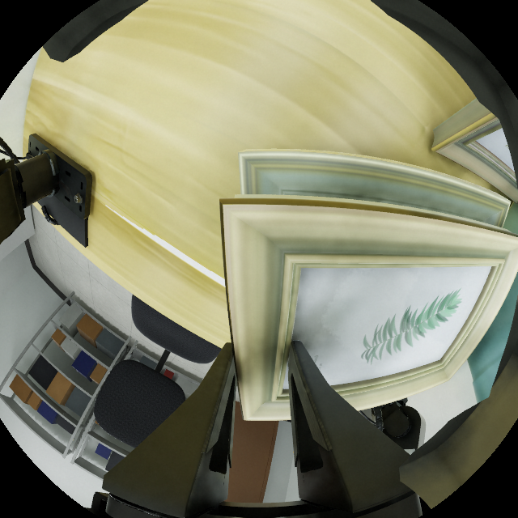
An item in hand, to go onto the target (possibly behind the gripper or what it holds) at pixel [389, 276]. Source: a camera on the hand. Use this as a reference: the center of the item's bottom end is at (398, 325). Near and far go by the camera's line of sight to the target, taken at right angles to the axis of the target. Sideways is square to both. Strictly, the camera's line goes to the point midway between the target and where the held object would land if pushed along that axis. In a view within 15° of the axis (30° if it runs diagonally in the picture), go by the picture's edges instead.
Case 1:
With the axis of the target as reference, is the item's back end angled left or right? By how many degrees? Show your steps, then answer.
Leading end at (398, 325)
20 mm back along its center line: (413, 348)
If it were straight, that would be at (406, 352)
The difference has a component of 7.8 px right
At about 1.74 px/mm, that's 7.8 / 1.74 = 4.5 mm
Its back end leans asin(4.5 / 20) = 13° that way, so its leading end points left
Final answer: Right, 13°
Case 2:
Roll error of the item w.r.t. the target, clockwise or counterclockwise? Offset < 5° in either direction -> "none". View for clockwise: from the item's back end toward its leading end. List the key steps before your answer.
Across its leading end, its midline runs from (362, 385) to (437, 211)
Matched to the target, that would run from (364, 385) to (434, 211)
So it's rolled about 2° clockwise
Final answer: none
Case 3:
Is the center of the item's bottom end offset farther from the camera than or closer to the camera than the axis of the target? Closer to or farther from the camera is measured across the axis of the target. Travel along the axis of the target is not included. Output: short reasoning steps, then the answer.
Leading end at (398, 325), target at (389, 276)
Gap along the axis ≈ 29.5 mm
Pushed straight on, it lands at (386, 292)
Its miss has a component of 13.4 px farther from the camera
Scale that way ≈ 1.0 px/mm
Offset = 13.4 / 1.0 = 13.4 mm
Final answer: Farther
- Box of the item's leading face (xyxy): [235, 194, 506, 394]
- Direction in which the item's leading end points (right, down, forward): [0.01, -0.44, 0.90]
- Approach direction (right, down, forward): [0.19, -0.55, 0.81]
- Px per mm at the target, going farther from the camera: 1.1
